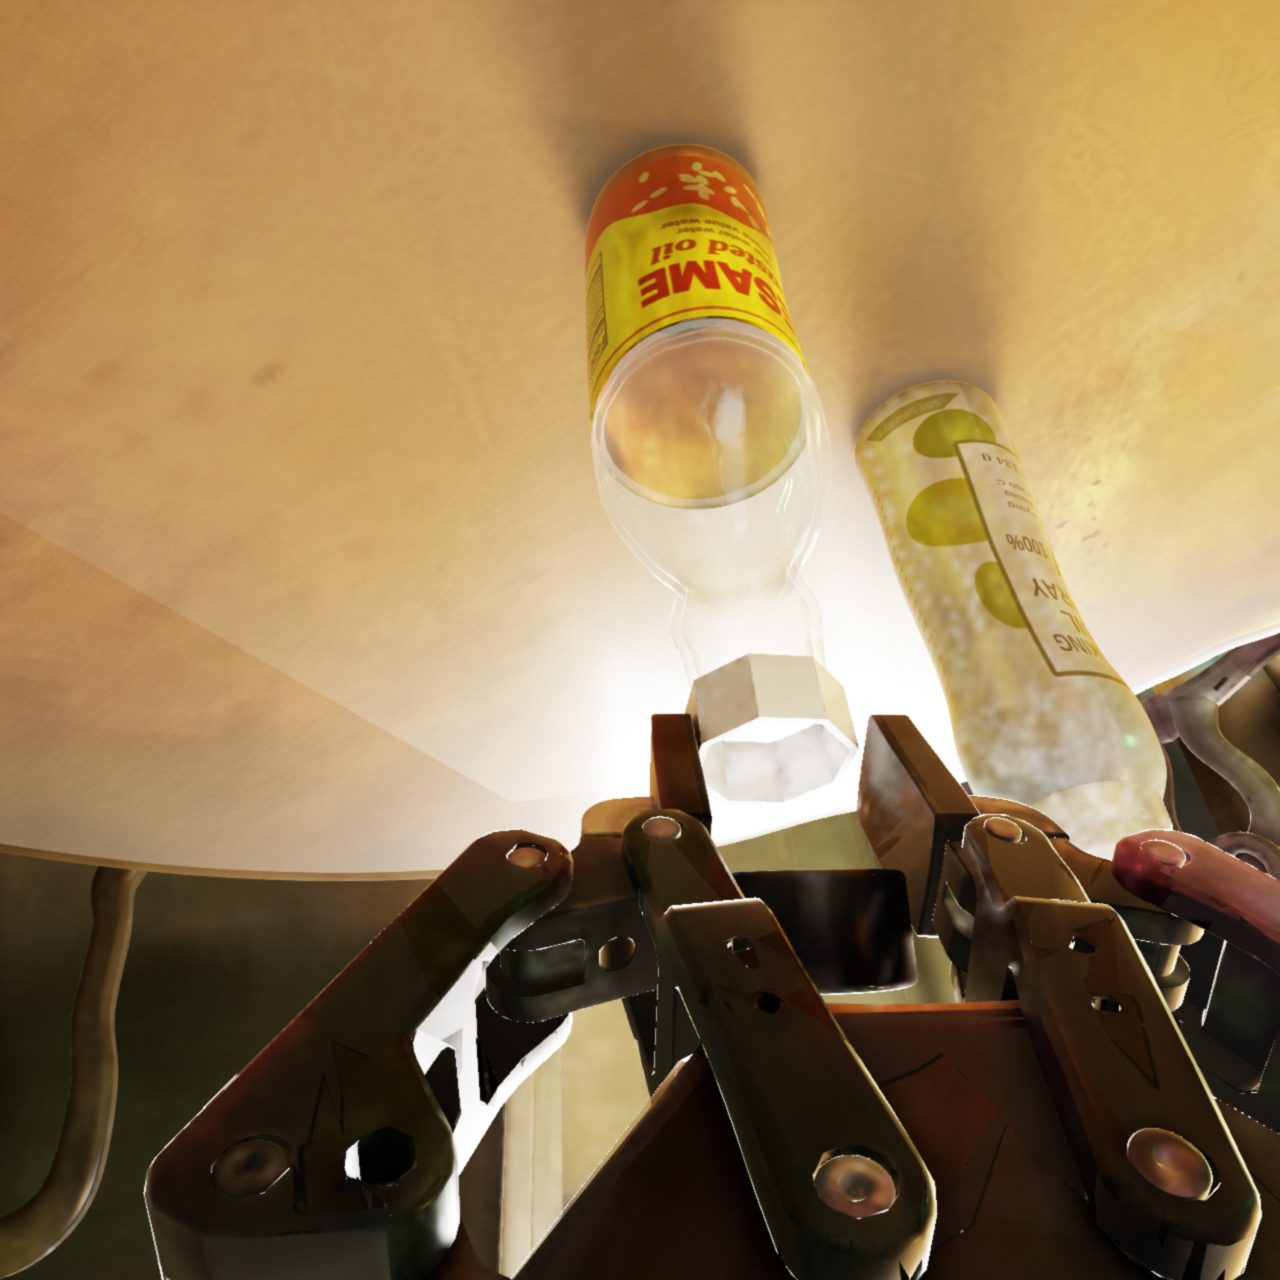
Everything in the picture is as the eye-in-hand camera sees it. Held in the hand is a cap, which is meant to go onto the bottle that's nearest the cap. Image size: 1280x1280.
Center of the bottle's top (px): (773, 764)
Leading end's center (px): (794, 872)
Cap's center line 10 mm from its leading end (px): (798, 936)
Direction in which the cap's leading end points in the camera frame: [-0.02, -0.96, 0.28]
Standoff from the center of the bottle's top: 20.8 mm
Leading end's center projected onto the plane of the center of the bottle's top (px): (774, 764)
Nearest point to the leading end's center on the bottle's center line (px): (792, 872)

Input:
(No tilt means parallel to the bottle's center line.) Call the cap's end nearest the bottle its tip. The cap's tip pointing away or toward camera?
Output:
toward

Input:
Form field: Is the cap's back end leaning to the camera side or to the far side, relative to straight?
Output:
The back end leans 24° to the far side.
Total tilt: 24°
